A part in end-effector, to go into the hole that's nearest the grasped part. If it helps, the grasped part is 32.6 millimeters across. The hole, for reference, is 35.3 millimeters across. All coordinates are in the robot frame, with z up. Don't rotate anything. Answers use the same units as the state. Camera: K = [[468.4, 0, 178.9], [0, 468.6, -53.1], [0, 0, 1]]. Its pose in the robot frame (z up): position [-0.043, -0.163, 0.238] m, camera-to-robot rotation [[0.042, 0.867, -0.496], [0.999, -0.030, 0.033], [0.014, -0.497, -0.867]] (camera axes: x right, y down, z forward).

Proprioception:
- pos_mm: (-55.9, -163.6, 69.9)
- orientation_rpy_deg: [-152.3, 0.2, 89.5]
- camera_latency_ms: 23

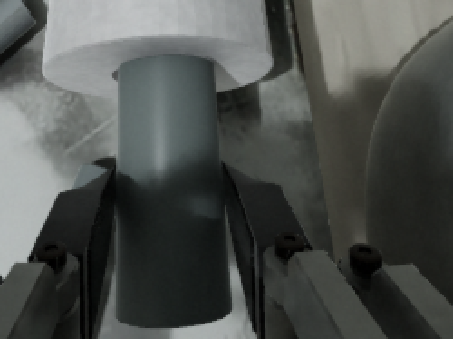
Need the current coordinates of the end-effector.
(-55.9, -163.6, 69.9)
